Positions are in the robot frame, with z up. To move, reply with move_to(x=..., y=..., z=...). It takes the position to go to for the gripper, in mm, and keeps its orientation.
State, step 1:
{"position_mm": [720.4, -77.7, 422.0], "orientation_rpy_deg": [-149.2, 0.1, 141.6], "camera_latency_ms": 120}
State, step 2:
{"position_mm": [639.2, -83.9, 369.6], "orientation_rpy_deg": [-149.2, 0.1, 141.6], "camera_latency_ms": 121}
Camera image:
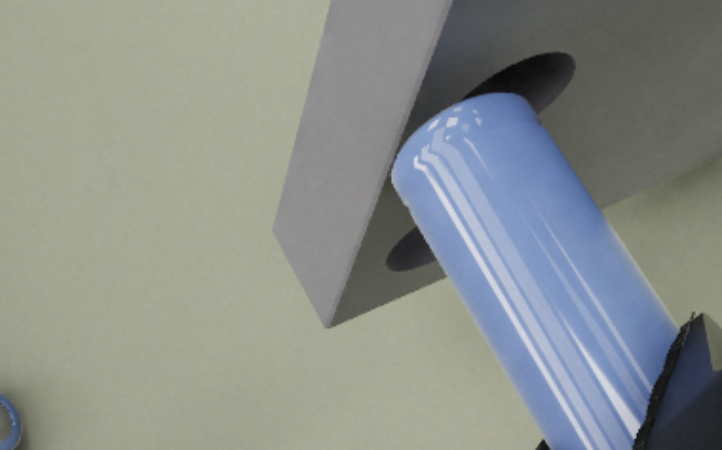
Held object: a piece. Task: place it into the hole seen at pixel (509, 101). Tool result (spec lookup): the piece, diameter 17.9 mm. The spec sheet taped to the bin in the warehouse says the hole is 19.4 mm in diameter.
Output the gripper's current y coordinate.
-83.9
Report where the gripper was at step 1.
[720.4, -77.7, 422.0]
